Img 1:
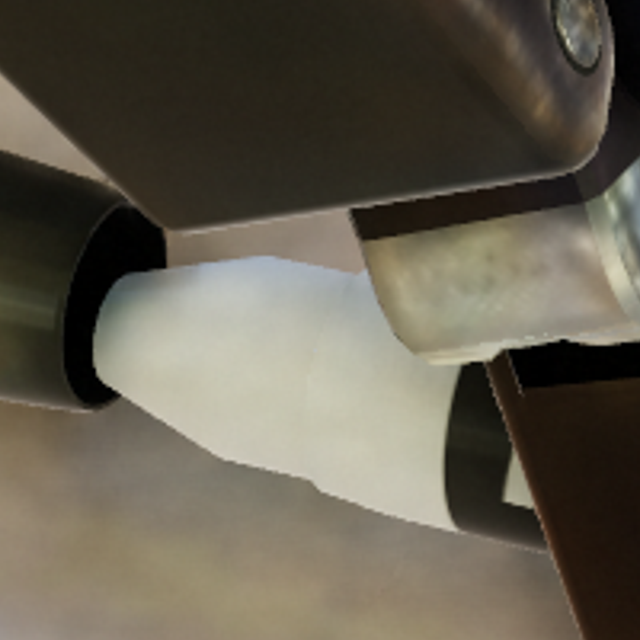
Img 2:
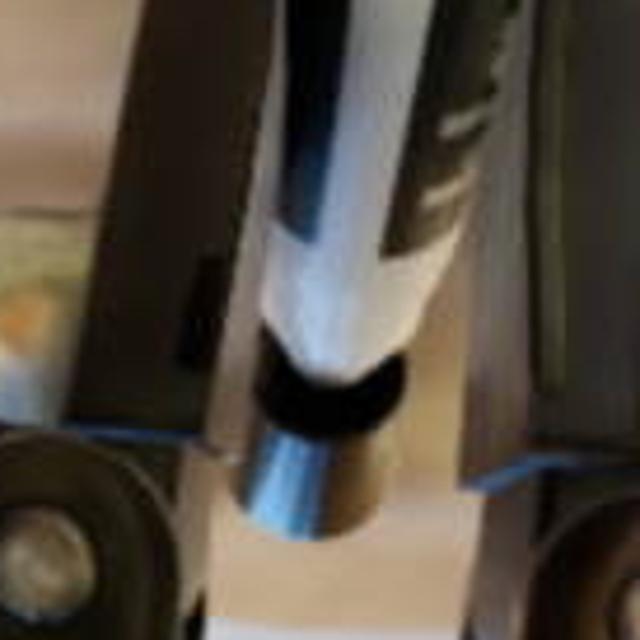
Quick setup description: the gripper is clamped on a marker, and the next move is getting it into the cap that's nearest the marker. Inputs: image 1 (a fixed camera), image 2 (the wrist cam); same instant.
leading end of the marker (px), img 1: (121, 329)
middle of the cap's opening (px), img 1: (114, 303)
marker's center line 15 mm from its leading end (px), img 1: (312, 372)
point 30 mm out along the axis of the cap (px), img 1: (506, 396)
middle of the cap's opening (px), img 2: (328, 368)
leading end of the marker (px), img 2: (332, 349)
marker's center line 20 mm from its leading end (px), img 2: (353, 232)
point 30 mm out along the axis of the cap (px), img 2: (365, 176)
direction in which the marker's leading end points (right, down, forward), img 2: [-0.07, 0.69, 0.72]
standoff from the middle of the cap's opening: 0.5 mm
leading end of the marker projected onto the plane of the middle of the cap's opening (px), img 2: (331, 351)
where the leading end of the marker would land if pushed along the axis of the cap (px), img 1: (114, 327)

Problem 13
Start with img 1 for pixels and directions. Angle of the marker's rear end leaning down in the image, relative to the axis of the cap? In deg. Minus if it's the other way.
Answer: -0.9

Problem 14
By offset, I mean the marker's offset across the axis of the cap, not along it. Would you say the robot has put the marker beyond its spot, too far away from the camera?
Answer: Yes

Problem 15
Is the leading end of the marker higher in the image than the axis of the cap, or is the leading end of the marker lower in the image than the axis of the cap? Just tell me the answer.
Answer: lower

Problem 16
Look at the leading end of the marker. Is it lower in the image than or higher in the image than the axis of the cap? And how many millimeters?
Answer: 1.6 mm lower
